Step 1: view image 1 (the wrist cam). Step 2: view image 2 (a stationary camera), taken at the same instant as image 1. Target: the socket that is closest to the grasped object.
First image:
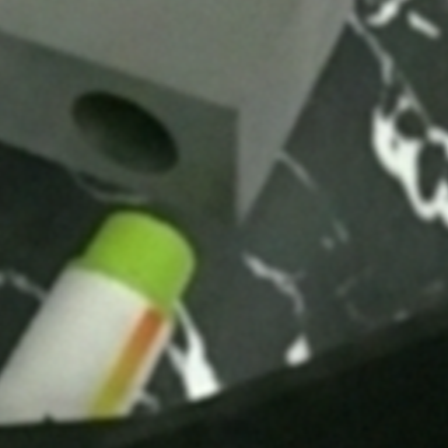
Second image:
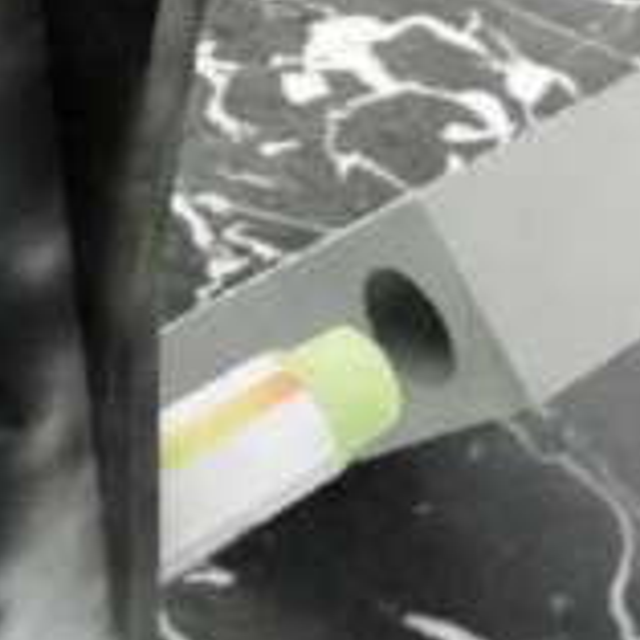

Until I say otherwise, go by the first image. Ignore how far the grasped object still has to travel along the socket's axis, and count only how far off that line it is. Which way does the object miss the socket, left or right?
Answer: right
